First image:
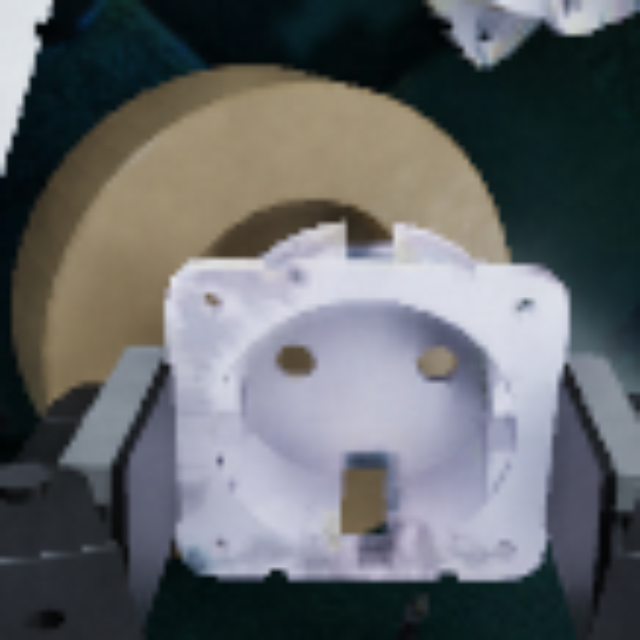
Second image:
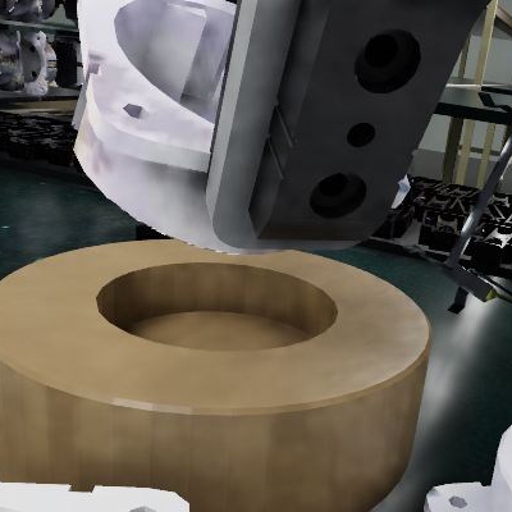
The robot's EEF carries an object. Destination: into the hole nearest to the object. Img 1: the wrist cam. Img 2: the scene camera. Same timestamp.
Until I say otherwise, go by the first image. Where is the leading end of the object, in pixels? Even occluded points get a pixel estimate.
(366, 357)

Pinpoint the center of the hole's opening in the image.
(300, 333)

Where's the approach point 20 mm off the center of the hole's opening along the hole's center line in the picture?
(356, 376)

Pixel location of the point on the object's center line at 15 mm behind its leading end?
(365, 418)

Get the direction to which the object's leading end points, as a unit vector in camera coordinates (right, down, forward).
[-0.03, -0.41, 0.91]

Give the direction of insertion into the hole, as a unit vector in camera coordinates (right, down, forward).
[-0.47, -0.22, 0.85]

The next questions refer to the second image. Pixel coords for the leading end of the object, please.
(205, 168)

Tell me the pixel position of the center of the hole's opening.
(221, 300)

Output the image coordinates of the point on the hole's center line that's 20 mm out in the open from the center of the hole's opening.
(227, 191)

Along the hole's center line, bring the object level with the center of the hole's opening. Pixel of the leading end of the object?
(200, 301)

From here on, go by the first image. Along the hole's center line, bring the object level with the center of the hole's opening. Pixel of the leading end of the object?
(298, 309)

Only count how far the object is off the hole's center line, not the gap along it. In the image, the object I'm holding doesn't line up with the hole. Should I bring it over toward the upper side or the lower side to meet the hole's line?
lower

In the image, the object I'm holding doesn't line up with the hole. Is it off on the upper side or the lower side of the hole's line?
upper

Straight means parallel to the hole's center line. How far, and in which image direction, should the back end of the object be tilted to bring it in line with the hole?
26.0° to the right

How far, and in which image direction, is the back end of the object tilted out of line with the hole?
26.0° to the left

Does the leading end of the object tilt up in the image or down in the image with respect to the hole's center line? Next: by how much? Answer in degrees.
Up, 9.7°

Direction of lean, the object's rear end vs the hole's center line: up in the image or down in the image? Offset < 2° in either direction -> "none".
Down

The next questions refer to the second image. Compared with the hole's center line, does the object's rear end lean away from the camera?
No

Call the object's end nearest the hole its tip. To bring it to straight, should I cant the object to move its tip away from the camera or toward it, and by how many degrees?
Tip toward the camera, 23.3°

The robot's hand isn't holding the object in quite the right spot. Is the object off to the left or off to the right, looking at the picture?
It's off to the left.

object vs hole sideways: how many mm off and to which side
3.8 mm, left
